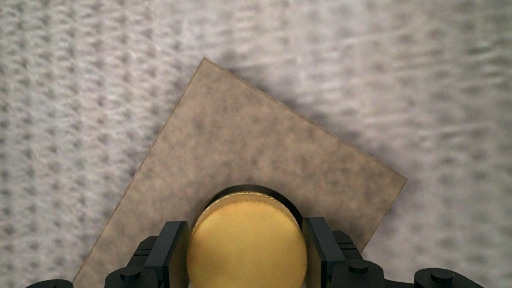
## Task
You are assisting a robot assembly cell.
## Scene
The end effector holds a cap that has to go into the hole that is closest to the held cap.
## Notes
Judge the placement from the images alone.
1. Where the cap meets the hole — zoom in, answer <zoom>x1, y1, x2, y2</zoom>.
<zoom>110, 28, 370, 288</zoom>
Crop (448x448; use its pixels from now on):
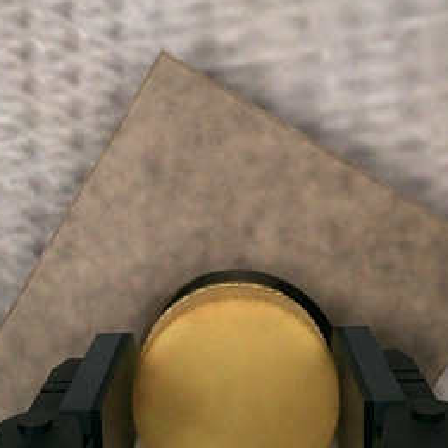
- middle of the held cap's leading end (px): (235, 377)
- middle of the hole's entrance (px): (238, 376)
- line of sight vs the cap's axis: 15°
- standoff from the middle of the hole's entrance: 4.3 mm
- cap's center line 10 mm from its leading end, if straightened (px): (227, 388)
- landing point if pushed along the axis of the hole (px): (238, 372)
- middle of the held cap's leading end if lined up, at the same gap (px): (234, 380)

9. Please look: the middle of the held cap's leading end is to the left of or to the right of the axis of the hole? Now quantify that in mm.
0.1 mm right

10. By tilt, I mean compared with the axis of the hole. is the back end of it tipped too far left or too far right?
right

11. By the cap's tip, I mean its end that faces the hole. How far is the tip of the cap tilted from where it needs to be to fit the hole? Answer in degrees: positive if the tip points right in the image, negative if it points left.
-10°

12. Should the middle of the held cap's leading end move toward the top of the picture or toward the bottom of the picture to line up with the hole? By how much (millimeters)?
0.8 mm down

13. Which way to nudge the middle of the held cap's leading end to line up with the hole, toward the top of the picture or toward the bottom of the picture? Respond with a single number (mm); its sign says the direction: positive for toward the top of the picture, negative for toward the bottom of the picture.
-0.8
